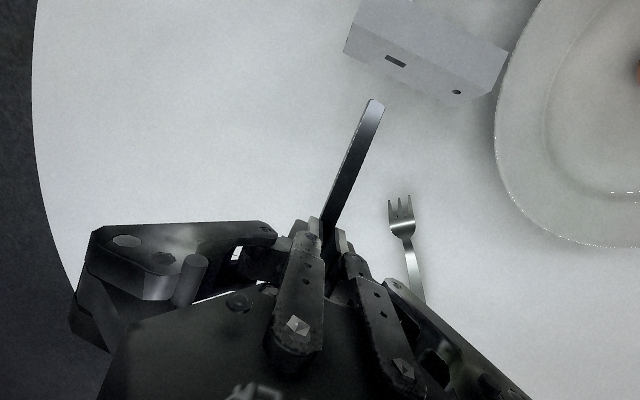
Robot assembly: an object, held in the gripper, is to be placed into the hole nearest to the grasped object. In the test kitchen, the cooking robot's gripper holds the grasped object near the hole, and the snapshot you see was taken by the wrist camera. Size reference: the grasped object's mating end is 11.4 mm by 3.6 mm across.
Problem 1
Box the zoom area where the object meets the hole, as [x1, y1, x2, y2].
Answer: [300, 10, 450, 160]
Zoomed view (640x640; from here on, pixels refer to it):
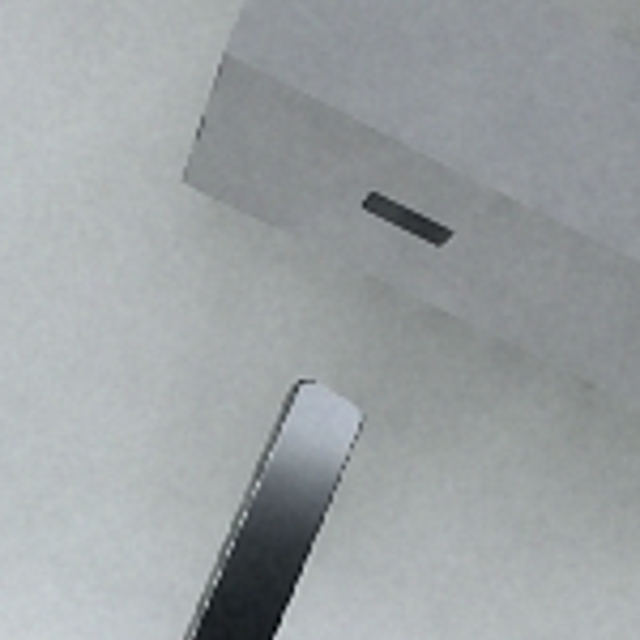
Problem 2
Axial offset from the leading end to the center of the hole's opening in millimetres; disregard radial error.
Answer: 27.7 mm
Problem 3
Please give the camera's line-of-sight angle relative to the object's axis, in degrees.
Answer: 67°
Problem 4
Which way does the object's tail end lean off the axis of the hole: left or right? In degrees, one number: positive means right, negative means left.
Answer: 0
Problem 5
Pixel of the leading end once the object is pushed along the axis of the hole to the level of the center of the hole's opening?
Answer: (412, 206)
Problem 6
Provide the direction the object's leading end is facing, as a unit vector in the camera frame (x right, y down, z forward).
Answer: [0.40, -0.92, 0.00]
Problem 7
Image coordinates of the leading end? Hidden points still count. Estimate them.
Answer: (330, 396)
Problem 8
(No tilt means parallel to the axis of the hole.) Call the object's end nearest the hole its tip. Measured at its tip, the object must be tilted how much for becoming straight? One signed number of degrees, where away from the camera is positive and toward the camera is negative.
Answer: -3°
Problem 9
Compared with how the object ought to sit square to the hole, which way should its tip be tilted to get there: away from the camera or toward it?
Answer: Toward it
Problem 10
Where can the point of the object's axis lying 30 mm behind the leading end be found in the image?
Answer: (244, 594)
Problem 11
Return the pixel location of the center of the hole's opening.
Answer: (406, 220)
